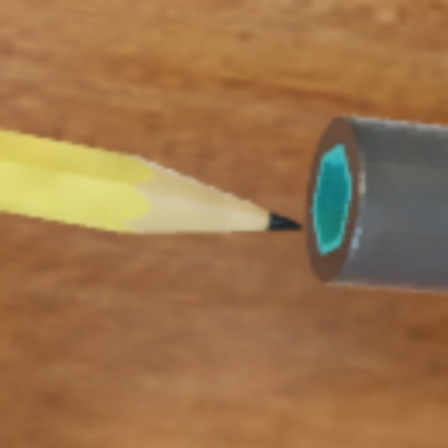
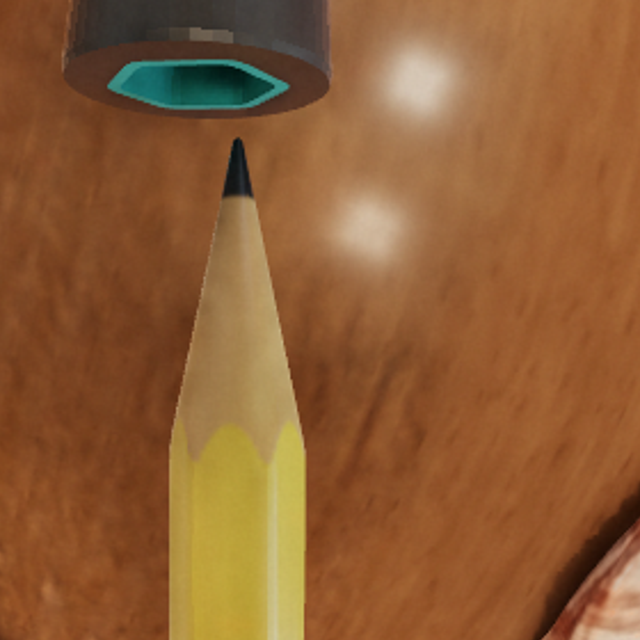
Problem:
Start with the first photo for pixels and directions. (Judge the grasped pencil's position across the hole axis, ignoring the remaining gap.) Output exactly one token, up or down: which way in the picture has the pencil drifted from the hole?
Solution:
down
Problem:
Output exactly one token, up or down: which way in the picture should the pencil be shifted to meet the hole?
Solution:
up
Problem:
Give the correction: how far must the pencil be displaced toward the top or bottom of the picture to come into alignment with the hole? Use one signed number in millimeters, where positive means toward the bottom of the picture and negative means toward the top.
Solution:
-3.1 mm
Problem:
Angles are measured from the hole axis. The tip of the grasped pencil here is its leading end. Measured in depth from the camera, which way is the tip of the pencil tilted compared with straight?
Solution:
Away from the camera
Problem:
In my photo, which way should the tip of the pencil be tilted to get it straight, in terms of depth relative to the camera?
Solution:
Toward the camera
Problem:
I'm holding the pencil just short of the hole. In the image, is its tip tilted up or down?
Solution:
Down
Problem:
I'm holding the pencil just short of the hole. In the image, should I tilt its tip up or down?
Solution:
Up
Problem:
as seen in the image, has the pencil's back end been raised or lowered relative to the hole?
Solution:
it's been raised.
